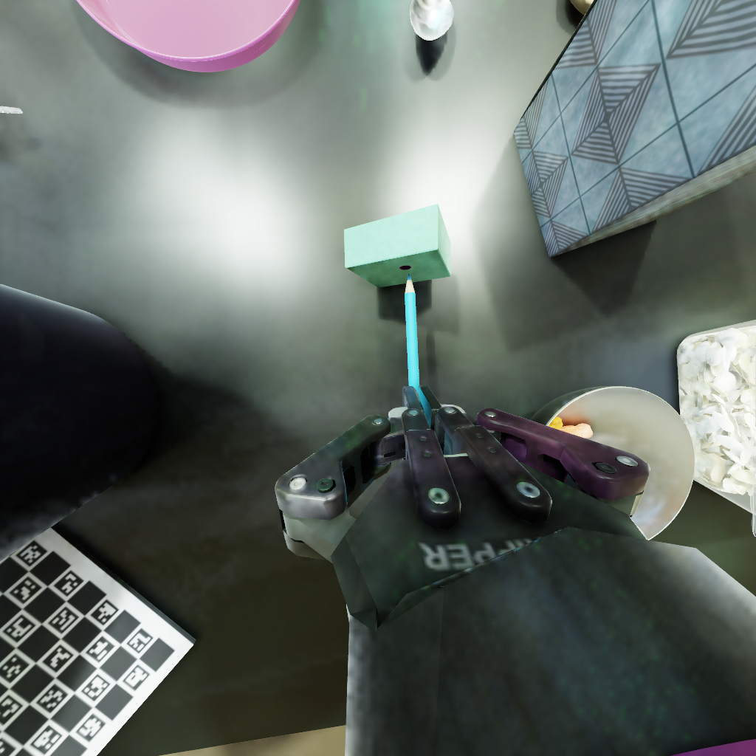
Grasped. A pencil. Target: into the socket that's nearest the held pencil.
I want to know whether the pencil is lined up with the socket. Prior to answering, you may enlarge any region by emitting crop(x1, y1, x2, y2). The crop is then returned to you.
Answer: crop(360, 230, 460, 330)
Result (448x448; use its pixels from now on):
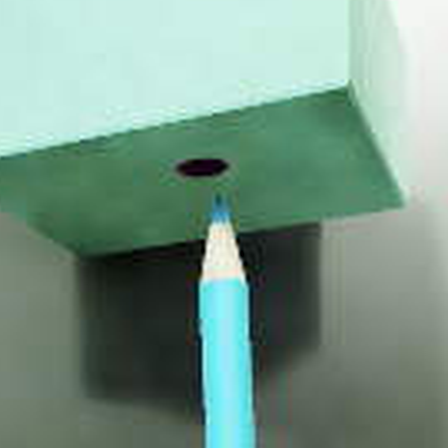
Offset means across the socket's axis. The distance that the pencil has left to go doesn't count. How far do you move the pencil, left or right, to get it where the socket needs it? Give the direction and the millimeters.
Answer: 2 mm left
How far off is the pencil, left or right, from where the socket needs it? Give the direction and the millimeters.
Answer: 2 mm right
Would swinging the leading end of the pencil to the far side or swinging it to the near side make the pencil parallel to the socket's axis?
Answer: near side
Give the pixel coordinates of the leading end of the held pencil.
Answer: (218, 194)
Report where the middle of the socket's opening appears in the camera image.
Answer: (202, 167)
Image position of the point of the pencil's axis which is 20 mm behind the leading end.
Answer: (224, 321)
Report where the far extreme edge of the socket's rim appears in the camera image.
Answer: (202, 177)
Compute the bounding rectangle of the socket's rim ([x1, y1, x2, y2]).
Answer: [177, 158, 228, 177]
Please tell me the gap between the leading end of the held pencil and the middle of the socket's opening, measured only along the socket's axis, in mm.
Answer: 4
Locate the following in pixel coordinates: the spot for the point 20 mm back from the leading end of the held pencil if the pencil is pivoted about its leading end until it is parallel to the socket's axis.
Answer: (220, 325)
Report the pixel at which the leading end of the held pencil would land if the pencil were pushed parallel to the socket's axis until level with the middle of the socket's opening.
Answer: (218, 166)
